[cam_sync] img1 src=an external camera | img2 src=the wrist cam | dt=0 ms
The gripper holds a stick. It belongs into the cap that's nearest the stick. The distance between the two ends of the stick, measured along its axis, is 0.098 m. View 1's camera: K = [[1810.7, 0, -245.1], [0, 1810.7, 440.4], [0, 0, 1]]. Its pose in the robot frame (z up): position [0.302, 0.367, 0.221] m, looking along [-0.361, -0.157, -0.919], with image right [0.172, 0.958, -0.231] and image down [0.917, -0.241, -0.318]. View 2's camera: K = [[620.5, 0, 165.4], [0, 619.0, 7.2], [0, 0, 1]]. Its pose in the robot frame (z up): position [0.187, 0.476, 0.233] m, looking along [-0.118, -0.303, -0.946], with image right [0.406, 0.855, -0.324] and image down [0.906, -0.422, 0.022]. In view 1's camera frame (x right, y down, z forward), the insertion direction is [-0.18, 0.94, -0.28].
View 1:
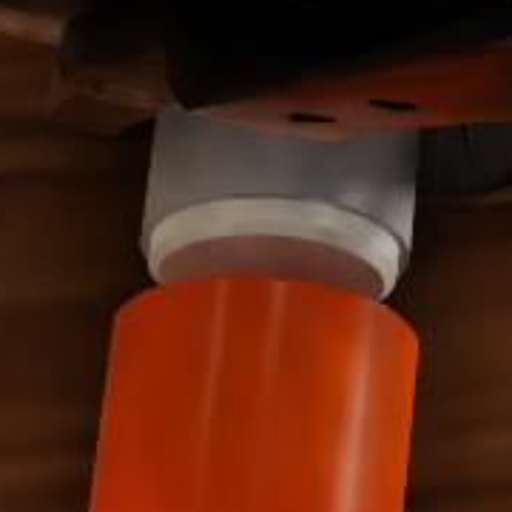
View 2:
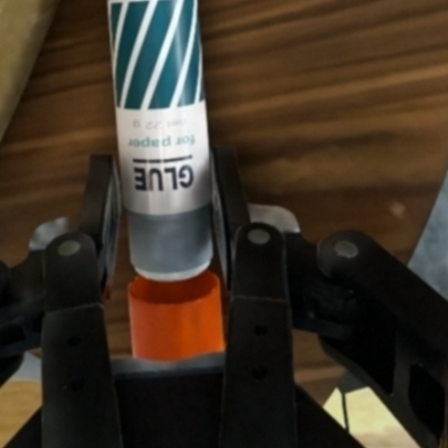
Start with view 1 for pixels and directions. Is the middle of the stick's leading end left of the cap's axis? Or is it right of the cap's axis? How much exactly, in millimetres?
right, 0.1 mm
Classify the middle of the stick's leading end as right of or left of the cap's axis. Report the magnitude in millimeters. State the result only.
right, 0.1 mm
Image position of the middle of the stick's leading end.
(268, 284)
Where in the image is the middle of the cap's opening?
(261, 334)
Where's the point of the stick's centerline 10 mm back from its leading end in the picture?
(278, 187)
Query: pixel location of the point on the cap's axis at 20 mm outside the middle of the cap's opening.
(283, 141)
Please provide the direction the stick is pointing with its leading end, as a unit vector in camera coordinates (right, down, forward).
[-0.18, 0.94, -0.29]
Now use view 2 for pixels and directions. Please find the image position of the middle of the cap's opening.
(173, 283)
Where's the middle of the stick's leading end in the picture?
(172, 266)
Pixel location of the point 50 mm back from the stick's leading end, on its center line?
(159, 99)
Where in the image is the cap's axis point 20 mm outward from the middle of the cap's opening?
(168, 216)
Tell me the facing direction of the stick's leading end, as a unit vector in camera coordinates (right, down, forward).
[0.08, 1.00, -0.01]
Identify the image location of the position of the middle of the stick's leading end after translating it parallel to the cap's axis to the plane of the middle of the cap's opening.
(173, 283)
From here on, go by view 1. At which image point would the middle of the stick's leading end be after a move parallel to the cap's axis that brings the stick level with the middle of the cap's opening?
(263, 335)
